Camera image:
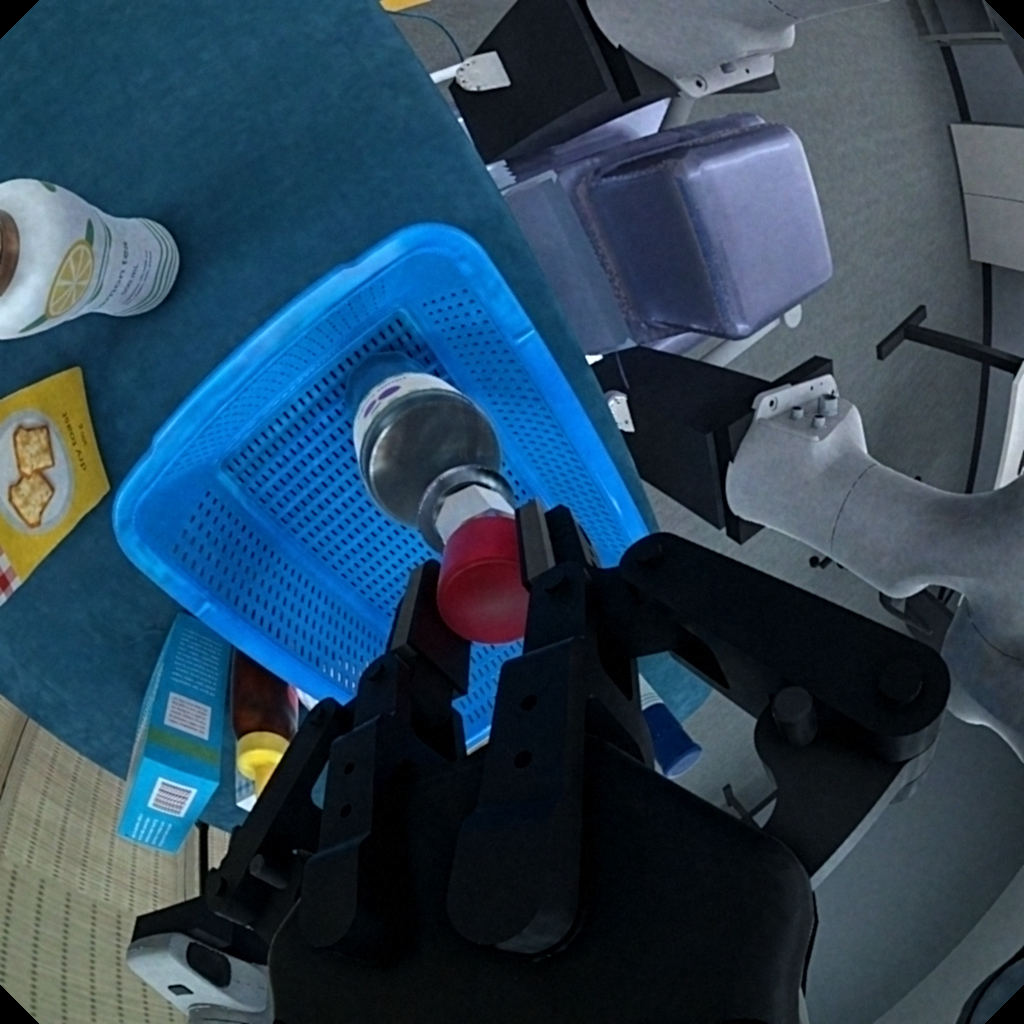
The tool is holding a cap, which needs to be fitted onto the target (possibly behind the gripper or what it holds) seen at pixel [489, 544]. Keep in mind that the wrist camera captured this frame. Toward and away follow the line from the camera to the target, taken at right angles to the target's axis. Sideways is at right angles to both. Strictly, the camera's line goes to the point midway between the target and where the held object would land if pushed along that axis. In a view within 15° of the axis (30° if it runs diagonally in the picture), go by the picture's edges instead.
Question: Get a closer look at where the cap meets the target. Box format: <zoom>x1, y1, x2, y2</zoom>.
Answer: <zoom>350, 470, 540, 660</zoom>
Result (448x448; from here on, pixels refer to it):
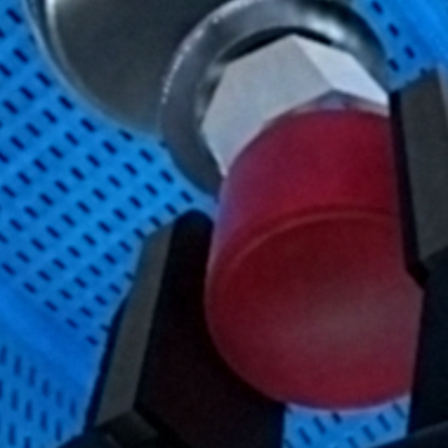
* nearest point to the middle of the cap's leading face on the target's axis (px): (342, 197)
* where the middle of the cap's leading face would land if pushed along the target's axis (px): (324, 194)
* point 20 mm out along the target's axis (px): (387, 262)
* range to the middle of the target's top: 14.2 cm
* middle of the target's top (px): (328, 176)
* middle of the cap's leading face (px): (338, 214)

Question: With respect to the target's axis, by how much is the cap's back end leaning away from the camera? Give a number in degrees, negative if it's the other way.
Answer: -9

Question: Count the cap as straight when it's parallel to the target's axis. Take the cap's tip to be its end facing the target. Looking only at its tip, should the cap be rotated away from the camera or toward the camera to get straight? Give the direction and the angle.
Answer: Toward the camera, 9°
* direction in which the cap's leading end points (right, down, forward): [-0.04, -0.45, 0.89]

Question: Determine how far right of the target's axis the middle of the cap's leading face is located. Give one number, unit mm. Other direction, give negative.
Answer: -2

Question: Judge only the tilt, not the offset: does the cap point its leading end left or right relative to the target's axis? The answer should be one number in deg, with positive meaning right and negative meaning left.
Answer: 17

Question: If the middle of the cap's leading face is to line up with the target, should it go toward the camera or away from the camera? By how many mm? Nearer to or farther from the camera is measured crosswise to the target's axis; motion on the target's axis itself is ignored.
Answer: toward, 2 mm
